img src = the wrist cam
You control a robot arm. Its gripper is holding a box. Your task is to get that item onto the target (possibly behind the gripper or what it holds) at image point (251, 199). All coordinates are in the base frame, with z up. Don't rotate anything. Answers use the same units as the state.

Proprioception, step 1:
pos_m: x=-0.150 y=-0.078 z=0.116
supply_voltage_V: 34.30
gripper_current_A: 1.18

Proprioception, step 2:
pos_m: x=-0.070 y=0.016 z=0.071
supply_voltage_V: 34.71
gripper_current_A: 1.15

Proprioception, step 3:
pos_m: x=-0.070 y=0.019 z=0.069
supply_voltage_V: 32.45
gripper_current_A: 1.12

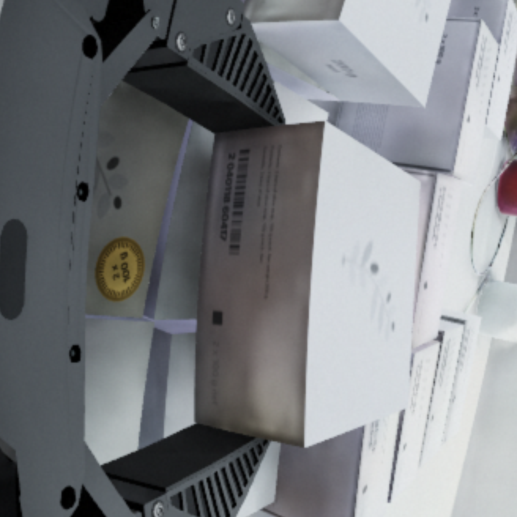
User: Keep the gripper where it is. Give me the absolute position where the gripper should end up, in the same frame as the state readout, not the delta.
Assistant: x=-0.070 y=0.019 z=0.069

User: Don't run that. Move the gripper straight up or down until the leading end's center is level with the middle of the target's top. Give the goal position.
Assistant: x=-0.070 y=0.019 z=0.053
